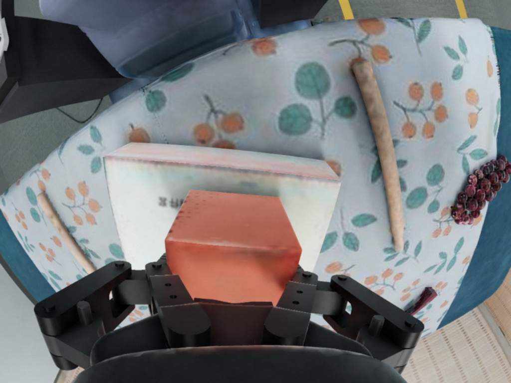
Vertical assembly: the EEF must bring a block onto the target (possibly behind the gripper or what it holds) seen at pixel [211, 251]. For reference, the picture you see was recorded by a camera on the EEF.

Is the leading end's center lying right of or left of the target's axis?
Right
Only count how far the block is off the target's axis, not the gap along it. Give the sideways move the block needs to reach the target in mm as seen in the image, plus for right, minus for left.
-13.3 mm
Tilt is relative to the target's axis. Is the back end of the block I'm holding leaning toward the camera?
Yes.
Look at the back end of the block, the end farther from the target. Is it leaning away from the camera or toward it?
Toward it
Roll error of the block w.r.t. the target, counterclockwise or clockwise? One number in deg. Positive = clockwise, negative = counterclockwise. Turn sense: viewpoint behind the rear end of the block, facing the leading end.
1
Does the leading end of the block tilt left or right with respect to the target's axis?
Left
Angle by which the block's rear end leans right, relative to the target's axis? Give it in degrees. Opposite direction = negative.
4
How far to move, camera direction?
33.6 mm away from the camera.
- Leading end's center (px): [231, 232]
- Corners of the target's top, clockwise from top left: [101, 156], [342, 180], [298, 309], [133, 287]
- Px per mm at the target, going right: 1.1
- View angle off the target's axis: 42°
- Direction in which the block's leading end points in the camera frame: [-0.08, -0.37, 0.93]
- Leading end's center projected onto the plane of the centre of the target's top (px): [232, 225]
